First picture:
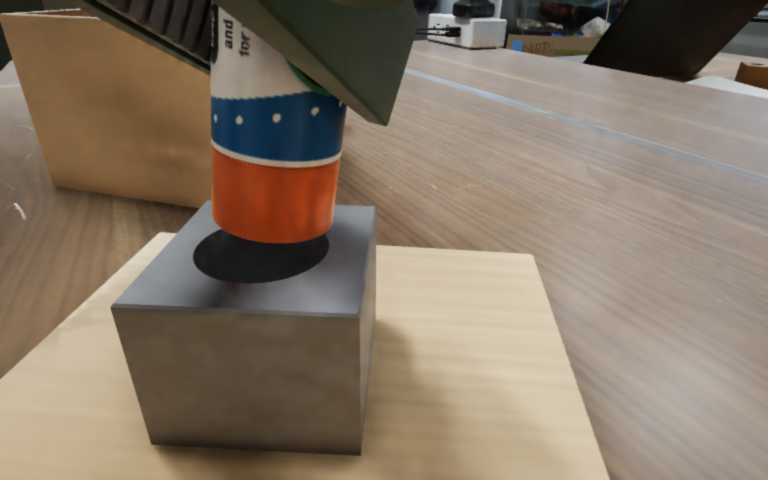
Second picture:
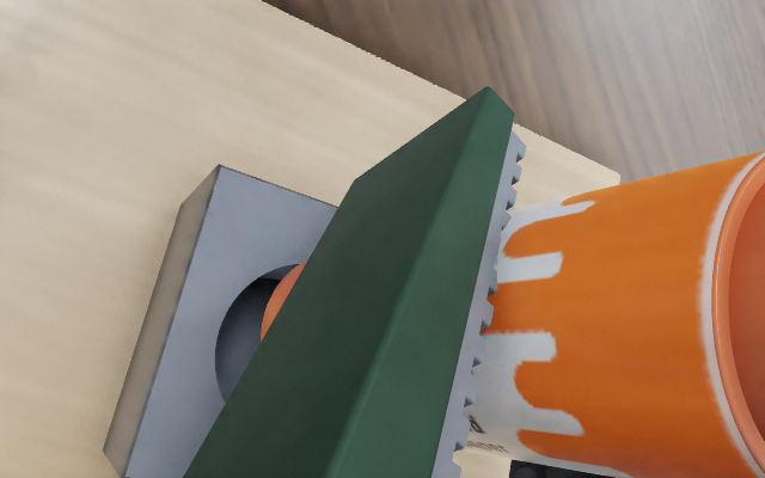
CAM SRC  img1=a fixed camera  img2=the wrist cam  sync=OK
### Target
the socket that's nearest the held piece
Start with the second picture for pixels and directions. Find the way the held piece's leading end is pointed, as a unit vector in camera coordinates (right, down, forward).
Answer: [-0.52, 0.12, 0.85]
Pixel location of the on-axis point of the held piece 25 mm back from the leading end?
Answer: x=429, y=335
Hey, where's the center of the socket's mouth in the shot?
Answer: x=308, y=356
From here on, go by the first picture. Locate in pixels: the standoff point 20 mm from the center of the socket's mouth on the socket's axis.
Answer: x=253, y=165
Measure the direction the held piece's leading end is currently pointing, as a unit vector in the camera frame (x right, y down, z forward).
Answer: [-0.15, 0.88, 0.44]
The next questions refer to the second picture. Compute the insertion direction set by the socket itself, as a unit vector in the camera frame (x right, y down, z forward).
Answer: [-0.39, 0.14, 0.91]
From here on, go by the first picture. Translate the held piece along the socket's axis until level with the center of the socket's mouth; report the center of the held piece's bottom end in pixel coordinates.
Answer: x=276, y=240
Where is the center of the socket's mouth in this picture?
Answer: x=262, y=247
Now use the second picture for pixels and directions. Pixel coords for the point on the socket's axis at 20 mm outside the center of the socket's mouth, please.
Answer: x=352, y=356
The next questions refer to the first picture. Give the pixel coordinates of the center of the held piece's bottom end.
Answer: x=273, y=216
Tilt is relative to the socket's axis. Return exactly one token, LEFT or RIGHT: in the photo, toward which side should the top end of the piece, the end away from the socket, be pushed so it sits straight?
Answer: LEFT
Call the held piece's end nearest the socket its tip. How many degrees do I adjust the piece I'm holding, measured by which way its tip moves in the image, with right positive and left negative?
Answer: 8.0°
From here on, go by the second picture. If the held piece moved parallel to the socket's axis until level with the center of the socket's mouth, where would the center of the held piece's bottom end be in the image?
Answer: x=326, y=339
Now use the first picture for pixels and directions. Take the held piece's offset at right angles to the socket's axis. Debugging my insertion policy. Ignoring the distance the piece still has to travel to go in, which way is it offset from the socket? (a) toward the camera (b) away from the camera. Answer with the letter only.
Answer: b
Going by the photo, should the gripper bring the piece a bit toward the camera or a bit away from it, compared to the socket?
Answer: A bit toward the camera, 2.7 mm.
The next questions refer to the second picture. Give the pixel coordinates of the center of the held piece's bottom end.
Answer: x=340, y=338
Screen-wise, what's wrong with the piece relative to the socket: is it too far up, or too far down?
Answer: It's too far up on the screen.
